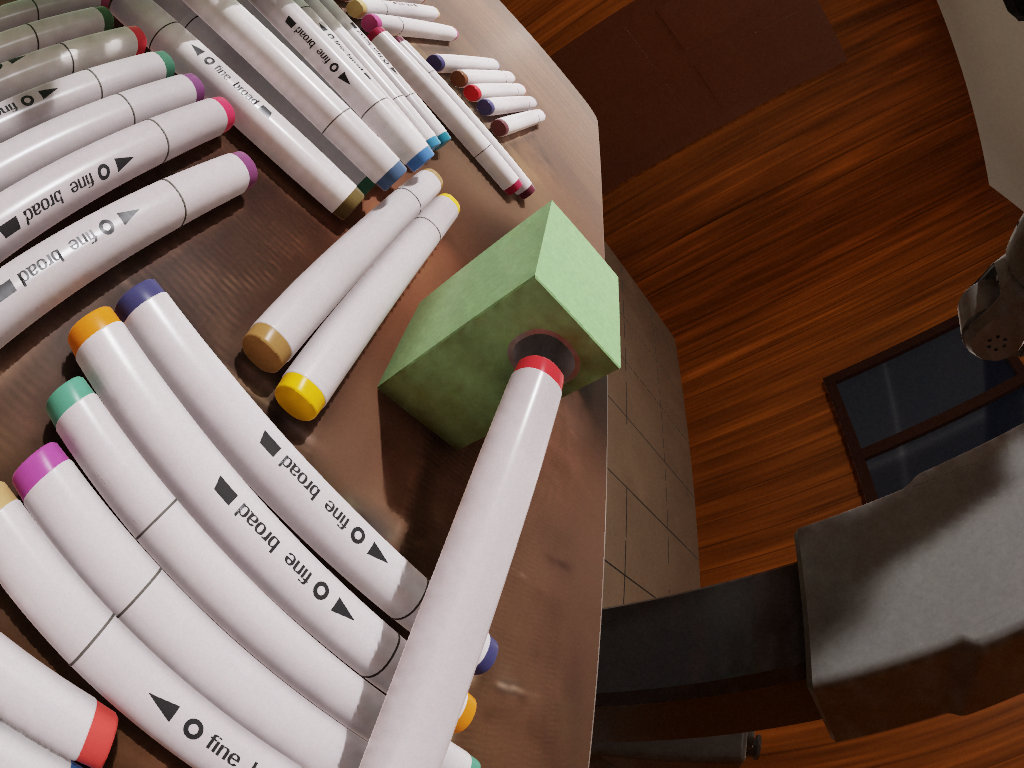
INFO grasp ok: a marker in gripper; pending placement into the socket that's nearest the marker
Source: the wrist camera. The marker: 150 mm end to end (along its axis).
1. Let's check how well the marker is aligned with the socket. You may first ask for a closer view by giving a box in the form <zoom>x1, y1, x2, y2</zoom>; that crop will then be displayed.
<zoom>430, 290, 680, 540</zoom>
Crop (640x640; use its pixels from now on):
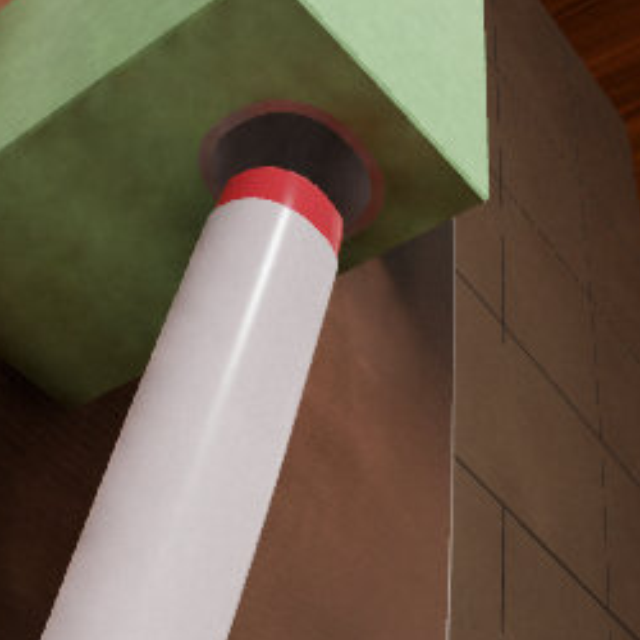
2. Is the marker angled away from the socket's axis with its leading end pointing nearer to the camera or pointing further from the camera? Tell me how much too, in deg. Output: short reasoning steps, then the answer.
If it were straight, the marker would be seen about 42° from end-on
It's seen about 52° from end-on
Its tail end leans 52 - 42 = 10° further from the camera, so its leading end points nearer to the camera
=> 10 degrees nearer
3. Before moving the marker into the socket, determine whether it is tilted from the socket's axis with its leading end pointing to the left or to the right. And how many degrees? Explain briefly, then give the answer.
Leading end at (285, 206)
50 mm back along its center line: (144, 615)
If it were straight, that would be at (219, 594)
The difference has a component of 73.0 px to the left
At about 11.23 px/mm, that's 73.0 / 11.23 = 6.5 mm
Its tail end leans asin(6.5 / 50) = 7° that way, so its leading end points to the right
=> 7 degrees right
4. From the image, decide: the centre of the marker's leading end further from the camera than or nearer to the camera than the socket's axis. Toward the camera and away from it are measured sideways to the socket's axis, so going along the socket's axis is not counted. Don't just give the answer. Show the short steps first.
Leading end at (285, 206), socket at (291, 177)
Gap along the axis ≈ 6.8 mm
Pushed straight in, it lands at (291, 167)
Its miss has a component of 10.2 px nearer to the camera
Scale that way ≈ 6.49 px/mm
Offset = 10.2 / 6.49 = 1.6 mm
=> Nearer
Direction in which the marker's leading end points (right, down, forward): [0.29, -0.77, 0.57]
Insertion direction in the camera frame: [0.15, -0.69, 0.71]
